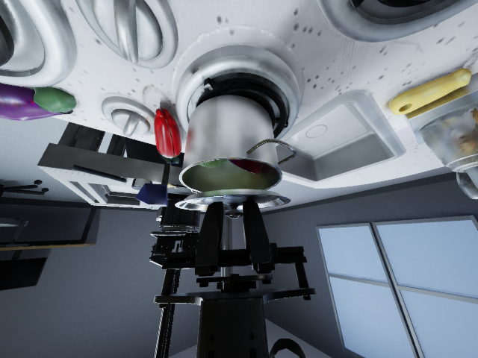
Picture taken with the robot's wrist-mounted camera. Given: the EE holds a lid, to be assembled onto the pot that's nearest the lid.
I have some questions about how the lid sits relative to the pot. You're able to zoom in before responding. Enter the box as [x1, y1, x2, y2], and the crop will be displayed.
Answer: [130, 100, 330, 300]
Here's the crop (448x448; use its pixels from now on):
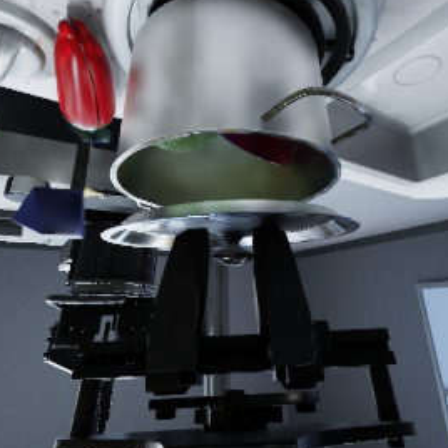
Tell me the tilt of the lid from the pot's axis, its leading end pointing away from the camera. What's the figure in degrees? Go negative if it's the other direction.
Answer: -4
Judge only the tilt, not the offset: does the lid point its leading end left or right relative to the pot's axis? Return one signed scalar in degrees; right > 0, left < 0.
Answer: -1
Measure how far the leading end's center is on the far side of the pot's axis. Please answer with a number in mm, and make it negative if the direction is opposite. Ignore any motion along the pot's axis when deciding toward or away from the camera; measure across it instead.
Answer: 0
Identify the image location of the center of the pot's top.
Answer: (228, 186)
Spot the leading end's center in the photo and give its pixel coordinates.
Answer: (232, 223)
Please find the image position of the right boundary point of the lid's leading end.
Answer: (335, 219)
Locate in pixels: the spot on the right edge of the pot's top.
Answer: (337, 184)
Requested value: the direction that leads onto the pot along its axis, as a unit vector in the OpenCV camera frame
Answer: [-0.03, -0.93, 0.37]
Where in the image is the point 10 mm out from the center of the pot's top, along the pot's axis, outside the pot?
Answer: (228, 209)
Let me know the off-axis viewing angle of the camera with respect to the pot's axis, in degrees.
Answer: 70°
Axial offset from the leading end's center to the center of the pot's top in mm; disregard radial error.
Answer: 16 mm
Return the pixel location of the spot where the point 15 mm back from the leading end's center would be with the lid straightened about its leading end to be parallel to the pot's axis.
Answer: (233, 261)
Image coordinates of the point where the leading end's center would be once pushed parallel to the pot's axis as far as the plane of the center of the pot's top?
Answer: (231, 186)
